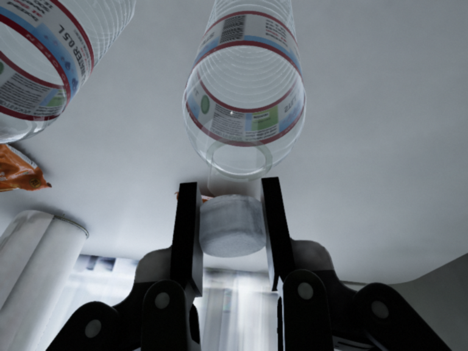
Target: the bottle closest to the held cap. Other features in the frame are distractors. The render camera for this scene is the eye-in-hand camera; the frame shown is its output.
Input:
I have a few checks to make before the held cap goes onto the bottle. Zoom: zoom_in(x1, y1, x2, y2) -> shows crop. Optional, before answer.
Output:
zoom_in(130, 110, 310, 290)
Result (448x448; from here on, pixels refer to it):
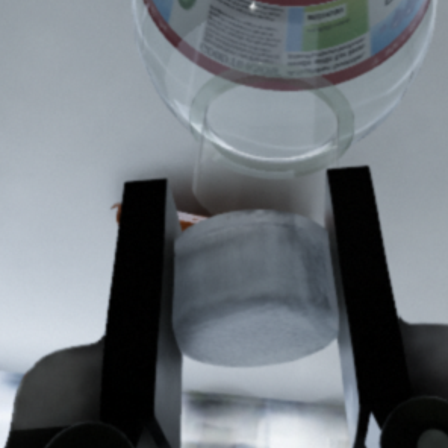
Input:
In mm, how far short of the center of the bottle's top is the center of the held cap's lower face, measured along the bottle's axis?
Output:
21 mm
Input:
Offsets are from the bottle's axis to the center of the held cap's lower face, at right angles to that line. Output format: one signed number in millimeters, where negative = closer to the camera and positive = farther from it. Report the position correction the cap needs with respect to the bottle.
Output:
-9
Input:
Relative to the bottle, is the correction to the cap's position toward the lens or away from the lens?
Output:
Toward the lens
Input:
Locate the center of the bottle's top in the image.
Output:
(271, 130)
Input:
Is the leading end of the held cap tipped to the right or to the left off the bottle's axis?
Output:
Left
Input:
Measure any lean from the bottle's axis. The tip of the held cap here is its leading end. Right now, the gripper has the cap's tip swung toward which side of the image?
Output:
Left
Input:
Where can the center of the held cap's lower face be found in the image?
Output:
(251, 256)
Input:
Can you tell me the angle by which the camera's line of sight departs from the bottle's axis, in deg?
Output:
49°
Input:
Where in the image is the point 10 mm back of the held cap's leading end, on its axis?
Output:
(254, 310)
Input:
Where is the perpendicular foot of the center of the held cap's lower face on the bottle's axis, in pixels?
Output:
(262, 228)
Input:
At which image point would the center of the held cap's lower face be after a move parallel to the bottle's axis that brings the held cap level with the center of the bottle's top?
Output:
(260, 161)
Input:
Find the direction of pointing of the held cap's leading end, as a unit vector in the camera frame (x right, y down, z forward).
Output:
[-0.07, -0.78, 0.62]
